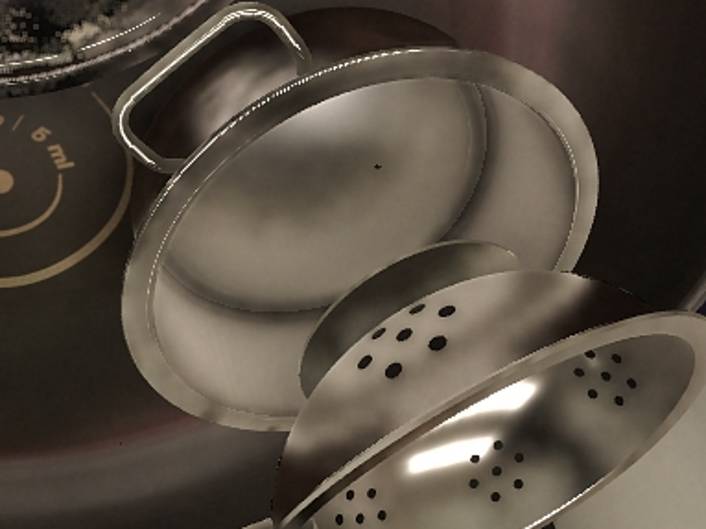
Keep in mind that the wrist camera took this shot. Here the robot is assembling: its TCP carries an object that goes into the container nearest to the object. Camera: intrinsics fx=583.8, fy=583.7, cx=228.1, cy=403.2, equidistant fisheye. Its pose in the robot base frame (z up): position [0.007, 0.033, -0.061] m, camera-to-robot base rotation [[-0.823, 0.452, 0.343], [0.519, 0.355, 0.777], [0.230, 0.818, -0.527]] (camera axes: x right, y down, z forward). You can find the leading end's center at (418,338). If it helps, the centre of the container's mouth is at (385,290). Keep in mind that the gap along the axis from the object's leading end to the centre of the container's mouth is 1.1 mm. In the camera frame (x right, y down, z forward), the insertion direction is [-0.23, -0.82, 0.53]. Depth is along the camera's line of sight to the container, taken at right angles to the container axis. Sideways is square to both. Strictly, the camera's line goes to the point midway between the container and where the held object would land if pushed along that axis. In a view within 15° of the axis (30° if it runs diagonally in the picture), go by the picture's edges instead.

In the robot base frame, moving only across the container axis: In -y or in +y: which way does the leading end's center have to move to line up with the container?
-y

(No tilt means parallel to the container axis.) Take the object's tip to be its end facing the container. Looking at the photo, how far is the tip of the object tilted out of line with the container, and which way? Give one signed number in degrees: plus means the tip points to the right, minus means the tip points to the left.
-2°

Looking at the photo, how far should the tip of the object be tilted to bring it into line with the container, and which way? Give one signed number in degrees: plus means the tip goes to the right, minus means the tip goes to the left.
2°

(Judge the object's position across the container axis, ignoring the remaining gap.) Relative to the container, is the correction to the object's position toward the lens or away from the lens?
Toward the lens

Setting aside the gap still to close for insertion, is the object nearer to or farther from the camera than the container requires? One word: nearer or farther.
farther

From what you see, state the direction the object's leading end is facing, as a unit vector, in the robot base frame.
[0.04, 0.01, -1.00]

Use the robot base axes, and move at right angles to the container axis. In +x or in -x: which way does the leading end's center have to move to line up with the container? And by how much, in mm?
1 mm +x

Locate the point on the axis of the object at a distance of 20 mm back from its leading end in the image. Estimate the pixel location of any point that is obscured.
(459,412)

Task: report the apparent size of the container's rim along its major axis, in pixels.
458

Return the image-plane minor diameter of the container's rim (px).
299

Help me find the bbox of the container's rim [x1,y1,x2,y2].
[148, 80, 579, 421]

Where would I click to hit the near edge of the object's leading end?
(380,266)

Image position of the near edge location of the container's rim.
(283,121)

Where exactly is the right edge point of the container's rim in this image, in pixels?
(580,186)

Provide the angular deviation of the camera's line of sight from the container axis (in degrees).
54

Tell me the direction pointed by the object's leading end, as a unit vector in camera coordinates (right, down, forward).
[-0.26, -0.80, 0.55]

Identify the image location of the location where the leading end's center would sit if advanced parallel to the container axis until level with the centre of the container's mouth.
(416,334)

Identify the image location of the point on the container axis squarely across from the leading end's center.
(387,294)
